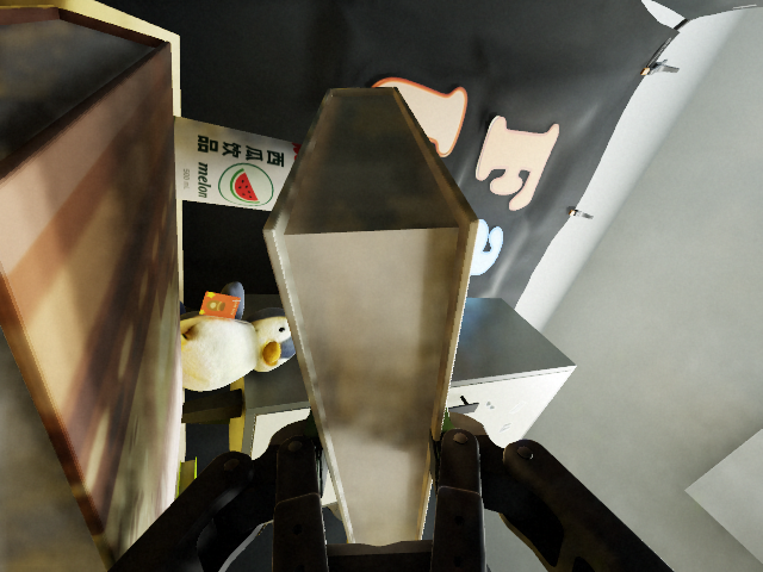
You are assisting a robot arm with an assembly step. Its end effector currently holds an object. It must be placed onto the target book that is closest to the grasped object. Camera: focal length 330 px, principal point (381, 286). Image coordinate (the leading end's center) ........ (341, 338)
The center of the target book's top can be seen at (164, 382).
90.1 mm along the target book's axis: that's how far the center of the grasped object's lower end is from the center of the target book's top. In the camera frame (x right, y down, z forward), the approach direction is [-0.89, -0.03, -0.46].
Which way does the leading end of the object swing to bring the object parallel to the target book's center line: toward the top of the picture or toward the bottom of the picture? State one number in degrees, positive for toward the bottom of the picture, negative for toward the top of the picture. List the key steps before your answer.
Leading end at (341, 338)
30 mm back along its center line: (391, 335)
If it were straight, that would be at (385, 336)
The difference has a component of 0.6 px toward the bottom of the picture
At about 1.61 px/mm, that's 0.6 / 1.61 = 0.4 mm
Its back end leans asin(0.4 / 30) = 1° that way, so its leading end points toward the top of the picture
Final answer: 1

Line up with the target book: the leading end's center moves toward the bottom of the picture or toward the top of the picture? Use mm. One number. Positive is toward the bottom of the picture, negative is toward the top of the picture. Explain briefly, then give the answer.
Leading end at (341, 338), target book at (164, 382)
Gap along the axis ≈ 90.1 mm
Pushed straight on, it lands at (164, 346)
Its miss has a component of 36.2 px toward the top of the picture
Scale that way ≈ 2.11 px/mm
Offset = 36.2 / 2.11 = 17.2 mm
Final answer: 17.2

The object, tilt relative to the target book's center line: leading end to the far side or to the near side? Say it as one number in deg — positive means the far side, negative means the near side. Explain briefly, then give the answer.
If it were straight, the object would be seen about 111° from end-on
It's seen about 85° from end-on
Its back end leans 111 - 85 = 26° to the near side, so its leading end points to the far side
Final answer: 26

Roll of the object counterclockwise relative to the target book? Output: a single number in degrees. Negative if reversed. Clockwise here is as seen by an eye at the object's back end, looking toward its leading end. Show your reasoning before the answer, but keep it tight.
Across its leading end, its midline runs from (333, 491) to (345, 260)
Matched to the target book, that would run from (333, 490) to (345, 261)
So it's rolled about 1° counterclockwise
Final answer: 1

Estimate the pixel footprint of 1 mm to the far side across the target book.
0.3
